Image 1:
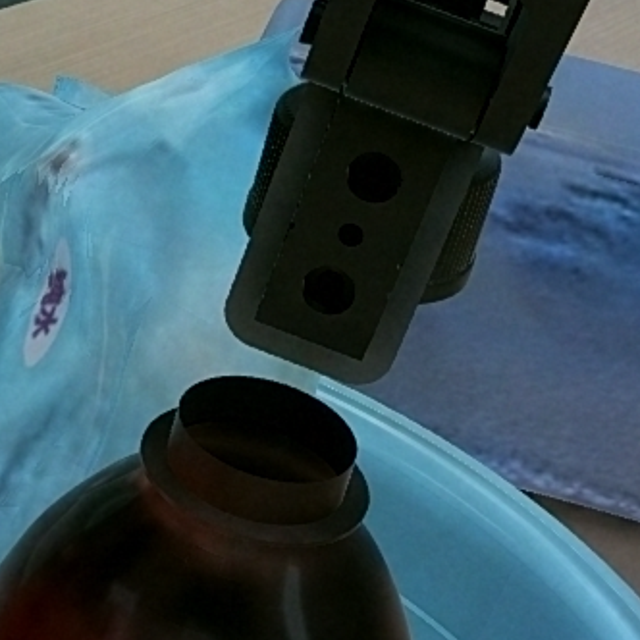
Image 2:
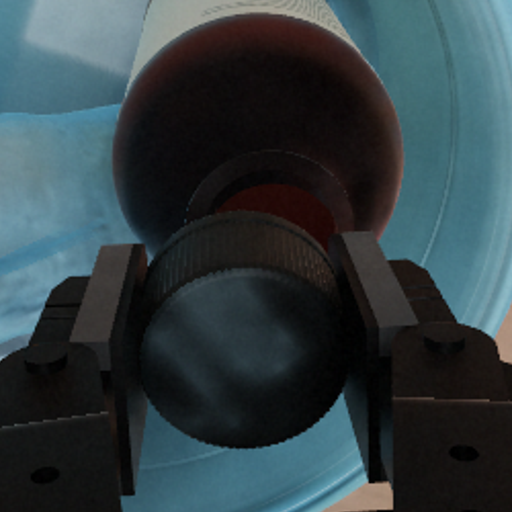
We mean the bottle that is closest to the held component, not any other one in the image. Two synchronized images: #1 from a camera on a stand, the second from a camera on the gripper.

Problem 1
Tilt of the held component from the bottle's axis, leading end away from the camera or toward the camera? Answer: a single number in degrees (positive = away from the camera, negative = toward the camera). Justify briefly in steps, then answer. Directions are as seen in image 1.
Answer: Leading end at [355, 244]
10 mm back along its center line: [375, 177]
If it were straight, that would be at [375, 178]
The difference has a component of 0.2 px away from the camera
At about 3.17 px/mm, that's 0.2 / 3.17 = 0.1 mm
Its rear end leans asin(0.1 / 10) = 1° that way, so its leading end points toward the camera
Final answer: -1

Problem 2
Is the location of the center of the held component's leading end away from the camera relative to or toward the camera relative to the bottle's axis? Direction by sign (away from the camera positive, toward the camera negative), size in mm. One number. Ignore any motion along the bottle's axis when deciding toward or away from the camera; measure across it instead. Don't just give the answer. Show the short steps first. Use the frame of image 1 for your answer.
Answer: Image 1: leading end at [355, 244], bottle at [255, 468]
Image 2: leading end at [240, 301], bottle at [269, 231]
Let g be the gap along the axis, d the offset away from image 1's camera, and s the offset to the right in image 1
s ≈ 4.0 mm
In image 1 it looks 31.9 mm out along the axis: 0.85 g + 0.53 d = 31.9
In image 2 it looks -6.0 mm across the axis (right is positive): -0.99 d + 0.1 s = -6.0
Solving: g = 33.5 mm, d = 6.5 mm
Final answer: 6.5

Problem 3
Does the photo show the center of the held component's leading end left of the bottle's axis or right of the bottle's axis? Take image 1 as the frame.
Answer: Right
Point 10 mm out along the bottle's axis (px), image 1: [273, 407]
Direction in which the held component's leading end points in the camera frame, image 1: [-0.21, 0.88, 0.43]
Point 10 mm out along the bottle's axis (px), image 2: [273, 254]
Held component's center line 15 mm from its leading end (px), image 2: [243, 353]
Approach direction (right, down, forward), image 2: [-0.03, -0.33, 0.94]
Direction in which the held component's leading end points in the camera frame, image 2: [-0.02, -0.34, 0.94]
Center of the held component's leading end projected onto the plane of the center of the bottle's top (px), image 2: [234, 213]
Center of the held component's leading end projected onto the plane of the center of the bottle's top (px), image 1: [291, 453]

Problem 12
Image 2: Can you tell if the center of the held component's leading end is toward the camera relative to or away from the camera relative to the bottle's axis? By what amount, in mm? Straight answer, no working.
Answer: Toward, 4.5 mm

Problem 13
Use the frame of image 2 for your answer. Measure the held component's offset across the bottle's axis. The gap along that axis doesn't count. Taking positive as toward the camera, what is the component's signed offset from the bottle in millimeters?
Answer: +4.5 mm
